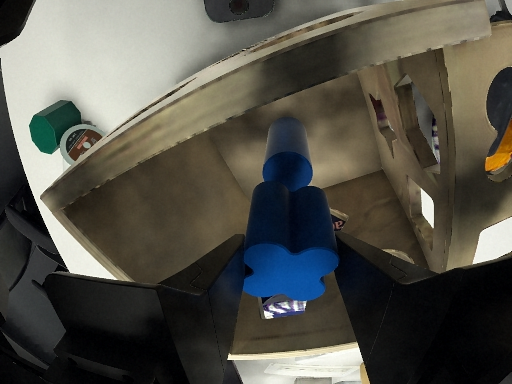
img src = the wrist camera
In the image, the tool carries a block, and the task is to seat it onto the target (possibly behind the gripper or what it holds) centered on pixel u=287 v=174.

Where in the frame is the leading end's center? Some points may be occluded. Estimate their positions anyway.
(286, 212)
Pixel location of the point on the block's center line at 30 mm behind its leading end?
(287, 258)
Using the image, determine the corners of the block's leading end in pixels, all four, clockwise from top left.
(254, 177), (331, 187), (313, 241), (248, 233)
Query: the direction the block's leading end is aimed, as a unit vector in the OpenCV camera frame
[0.09, -0.58, 0.81]
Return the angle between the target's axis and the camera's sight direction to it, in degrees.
33°
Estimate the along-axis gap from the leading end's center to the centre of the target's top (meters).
0.0260 m
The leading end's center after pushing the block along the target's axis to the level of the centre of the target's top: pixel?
(287, 183)
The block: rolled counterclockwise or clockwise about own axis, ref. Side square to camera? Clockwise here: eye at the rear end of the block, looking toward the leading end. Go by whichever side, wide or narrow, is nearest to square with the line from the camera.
Clockwise
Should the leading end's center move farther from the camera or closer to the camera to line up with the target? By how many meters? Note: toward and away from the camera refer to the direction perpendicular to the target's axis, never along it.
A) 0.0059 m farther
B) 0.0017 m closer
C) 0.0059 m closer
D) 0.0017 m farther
C
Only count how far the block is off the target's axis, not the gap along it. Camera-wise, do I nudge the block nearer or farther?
nearer
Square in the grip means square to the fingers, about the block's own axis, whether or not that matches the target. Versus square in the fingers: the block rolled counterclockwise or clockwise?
Clockwise
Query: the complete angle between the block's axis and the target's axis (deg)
1°
